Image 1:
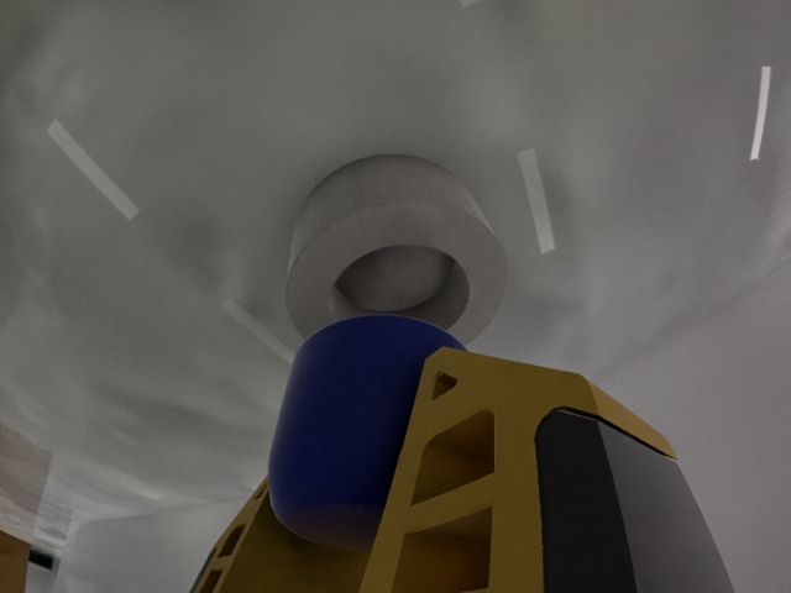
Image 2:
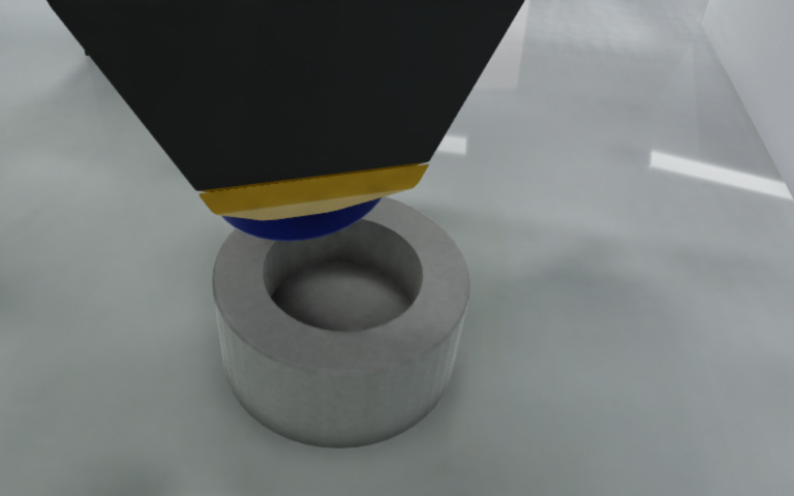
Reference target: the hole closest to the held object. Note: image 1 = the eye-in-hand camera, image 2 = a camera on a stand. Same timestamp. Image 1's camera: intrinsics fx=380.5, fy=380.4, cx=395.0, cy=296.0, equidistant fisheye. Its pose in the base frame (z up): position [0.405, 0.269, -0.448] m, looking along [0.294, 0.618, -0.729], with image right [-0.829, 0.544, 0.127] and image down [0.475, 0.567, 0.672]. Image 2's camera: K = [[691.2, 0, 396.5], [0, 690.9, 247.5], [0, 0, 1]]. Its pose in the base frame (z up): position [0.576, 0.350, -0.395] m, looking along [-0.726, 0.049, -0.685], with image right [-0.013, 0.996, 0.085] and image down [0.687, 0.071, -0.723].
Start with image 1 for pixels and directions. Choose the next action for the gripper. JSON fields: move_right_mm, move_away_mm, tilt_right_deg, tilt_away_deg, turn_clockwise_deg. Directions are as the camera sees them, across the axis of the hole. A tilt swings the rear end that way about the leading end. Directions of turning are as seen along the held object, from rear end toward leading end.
{"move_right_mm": 7.8, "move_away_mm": 8.1, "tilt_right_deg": 7, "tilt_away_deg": 6, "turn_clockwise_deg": 0}
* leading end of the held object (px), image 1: (384, 378)
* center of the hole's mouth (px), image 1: (400, 302)
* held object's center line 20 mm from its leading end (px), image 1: (381, 452)
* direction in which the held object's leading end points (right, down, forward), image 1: [0.01, -0.62, 0.79]
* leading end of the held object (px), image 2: (302, 180)
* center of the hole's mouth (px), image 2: (343, 269)
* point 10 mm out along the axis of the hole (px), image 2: (344, 243)
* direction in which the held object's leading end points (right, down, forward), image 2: [0.06, 0.68, 0.73]
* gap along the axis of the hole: 33 mm
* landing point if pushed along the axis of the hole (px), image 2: (303, 275)
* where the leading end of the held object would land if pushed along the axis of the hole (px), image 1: (372, 287)
